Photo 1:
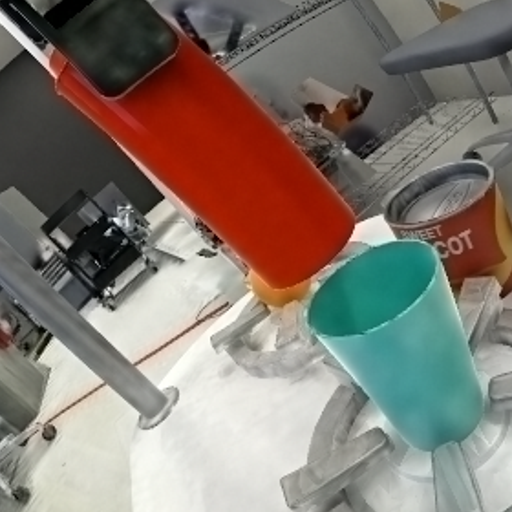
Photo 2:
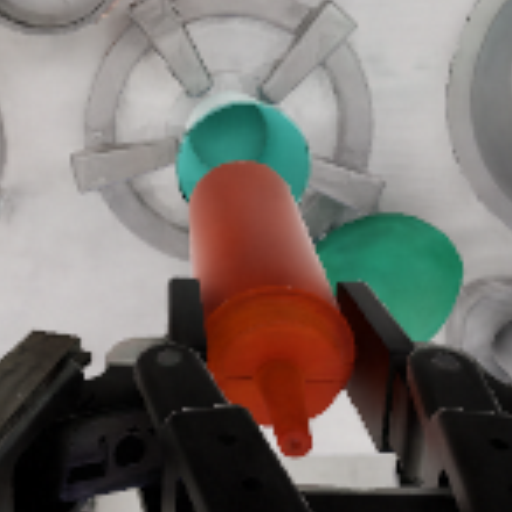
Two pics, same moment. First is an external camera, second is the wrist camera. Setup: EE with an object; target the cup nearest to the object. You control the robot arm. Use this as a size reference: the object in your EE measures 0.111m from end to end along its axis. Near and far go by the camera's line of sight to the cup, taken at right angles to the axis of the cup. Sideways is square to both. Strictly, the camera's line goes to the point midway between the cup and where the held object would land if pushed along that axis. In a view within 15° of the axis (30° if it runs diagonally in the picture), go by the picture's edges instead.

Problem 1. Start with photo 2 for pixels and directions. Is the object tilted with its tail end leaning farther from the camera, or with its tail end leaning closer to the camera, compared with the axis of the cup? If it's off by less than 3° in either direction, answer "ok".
Farther
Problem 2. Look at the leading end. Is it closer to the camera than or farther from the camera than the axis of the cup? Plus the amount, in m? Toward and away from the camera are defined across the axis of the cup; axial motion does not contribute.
Farther, 0.0075 m
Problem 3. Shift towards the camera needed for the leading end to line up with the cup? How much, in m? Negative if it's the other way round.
0.0075
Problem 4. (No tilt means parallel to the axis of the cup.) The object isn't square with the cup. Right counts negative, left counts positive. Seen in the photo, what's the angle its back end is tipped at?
3°
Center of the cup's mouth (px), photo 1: [370, 284]
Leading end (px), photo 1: [310, 249]
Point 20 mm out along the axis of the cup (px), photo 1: [338, 234]
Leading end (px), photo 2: [240, 208]
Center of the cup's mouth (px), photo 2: [243, 167]
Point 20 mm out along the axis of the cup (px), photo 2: [249, 181]
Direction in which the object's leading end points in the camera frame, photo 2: [0.03, -0.34, 0.94]
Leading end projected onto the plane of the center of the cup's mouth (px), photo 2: [234, 192]
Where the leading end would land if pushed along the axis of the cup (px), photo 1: [344, 299]
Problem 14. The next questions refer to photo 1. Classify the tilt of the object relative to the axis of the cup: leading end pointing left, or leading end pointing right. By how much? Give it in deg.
Right, 6°
